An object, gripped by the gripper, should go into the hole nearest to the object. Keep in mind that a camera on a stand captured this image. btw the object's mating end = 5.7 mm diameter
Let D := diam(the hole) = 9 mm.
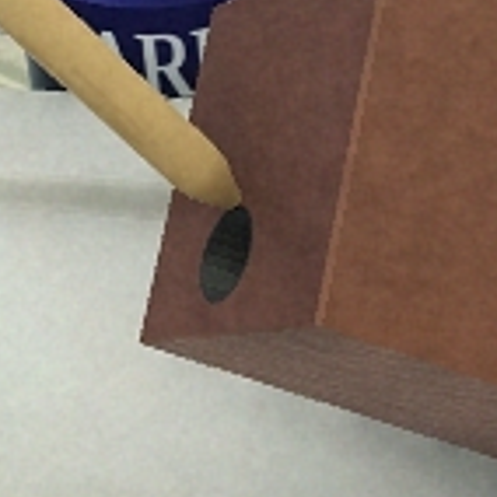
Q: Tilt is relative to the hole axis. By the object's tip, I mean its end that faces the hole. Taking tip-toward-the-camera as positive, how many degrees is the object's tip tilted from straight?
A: -7 degrees
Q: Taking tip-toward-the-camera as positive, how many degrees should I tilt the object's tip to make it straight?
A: 7 degrees
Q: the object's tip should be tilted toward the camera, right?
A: yes
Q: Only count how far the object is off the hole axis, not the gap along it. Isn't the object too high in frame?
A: Yes
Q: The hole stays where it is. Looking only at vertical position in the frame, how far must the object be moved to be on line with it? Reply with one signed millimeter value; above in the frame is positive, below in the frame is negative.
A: -5 mm
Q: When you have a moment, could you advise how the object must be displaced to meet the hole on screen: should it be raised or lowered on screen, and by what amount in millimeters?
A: Lowered, 5 mm
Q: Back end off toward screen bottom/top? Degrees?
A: Toward screen top, 20°
